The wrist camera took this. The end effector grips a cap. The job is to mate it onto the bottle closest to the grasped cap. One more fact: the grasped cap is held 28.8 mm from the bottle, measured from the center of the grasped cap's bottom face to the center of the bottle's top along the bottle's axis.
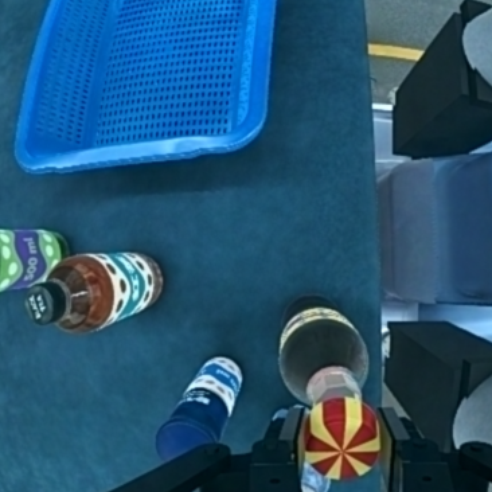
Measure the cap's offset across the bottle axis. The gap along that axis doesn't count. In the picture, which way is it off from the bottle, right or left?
left
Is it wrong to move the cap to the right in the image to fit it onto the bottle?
No
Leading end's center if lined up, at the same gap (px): [347, 433]
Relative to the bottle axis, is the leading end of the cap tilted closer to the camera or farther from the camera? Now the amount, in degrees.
Closer, 0.1°
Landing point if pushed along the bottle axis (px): [333, 403]
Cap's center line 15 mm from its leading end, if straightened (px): [346, 446]
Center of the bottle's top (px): [338, 406]
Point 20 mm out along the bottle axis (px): [344, 424]
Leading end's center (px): [341, 429]
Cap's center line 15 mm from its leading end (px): [342, 447]
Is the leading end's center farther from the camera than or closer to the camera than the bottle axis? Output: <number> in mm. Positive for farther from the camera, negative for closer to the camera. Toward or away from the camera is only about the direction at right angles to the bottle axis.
-2.6
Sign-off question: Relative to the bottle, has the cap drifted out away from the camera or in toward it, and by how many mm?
In toward the camera, 2.6 mm
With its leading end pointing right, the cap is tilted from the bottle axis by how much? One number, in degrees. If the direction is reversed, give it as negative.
6.7
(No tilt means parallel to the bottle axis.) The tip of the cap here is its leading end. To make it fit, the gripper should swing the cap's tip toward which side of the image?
Left
